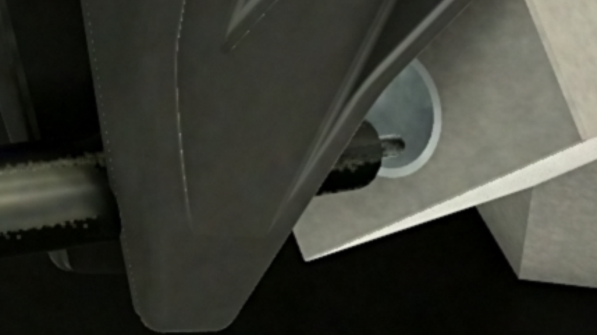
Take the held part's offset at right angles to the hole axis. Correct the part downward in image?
No
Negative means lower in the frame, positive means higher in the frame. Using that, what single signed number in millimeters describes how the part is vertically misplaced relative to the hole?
-3.9 mm
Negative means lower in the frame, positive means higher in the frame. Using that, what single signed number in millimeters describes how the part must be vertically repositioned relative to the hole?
+3.9 mm
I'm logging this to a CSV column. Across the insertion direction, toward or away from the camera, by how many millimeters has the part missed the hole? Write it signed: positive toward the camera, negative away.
1.0
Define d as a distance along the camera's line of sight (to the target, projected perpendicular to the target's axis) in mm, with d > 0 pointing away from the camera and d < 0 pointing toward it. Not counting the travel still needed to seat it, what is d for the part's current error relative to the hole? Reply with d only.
-1.0
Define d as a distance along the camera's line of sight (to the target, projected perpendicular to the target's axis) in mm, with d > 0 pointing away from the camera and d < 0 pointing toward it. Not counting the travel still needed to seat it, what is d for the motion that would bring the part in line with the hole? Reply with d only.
1.0
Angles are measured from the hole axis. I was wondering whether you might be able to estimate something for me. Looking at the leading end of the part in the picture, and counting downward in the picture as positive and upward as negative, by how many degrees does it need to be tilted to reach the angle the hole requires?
-4°
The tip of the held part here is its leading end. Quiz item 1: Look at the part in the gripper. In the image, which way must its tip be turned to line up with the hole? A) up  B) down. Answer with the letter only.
A
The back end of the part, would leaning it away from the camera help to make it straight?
Yes
